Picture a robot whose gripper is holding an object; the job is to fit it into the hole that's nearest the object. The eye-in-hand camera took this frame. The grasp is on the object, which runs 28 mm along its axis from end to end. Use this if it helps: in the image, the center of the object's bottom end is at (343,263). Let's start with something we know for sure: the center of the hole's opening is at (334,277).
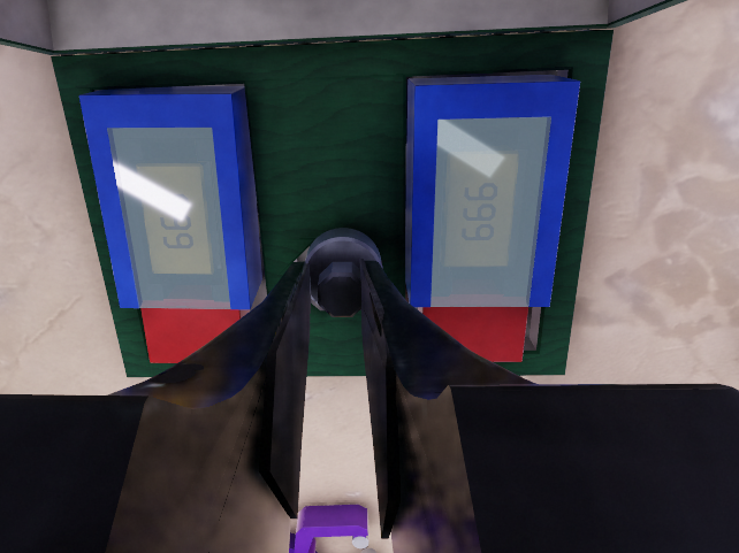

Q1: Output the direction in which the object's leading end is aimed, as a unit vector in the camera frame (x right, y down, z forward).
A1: [0.03, -0.22, 0.97]
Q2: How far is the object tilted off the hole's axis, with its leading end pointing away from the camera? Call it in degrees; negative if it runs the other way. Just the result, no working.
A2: 7
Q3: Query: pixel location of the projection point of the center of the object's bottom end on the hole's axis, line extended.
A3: (333,284)
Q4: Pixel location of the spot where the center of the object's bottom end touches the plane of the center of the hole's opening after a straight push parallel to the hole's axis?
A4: (343,256)
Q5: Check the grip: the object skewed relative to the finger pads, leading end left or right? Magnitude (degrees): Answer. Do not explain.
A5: 0 degrees
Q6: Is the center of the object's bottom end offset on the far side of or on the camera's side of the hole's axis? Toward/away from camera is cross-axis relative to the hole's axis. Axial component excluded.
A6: Camera's side
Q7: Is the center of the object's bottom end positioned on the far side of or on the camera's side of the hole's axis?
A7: Camera's side
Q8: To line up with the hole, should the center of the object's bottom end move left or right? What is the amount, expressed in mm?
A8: 2.7 mm left
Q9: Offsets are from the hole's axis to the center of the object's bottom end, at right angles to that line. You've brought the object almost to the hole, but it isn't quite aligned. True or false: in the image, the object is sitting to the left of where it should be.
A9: False
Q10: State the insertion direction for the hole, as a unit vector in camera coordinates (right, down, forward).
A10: [0.05, -0.34, 0.94]
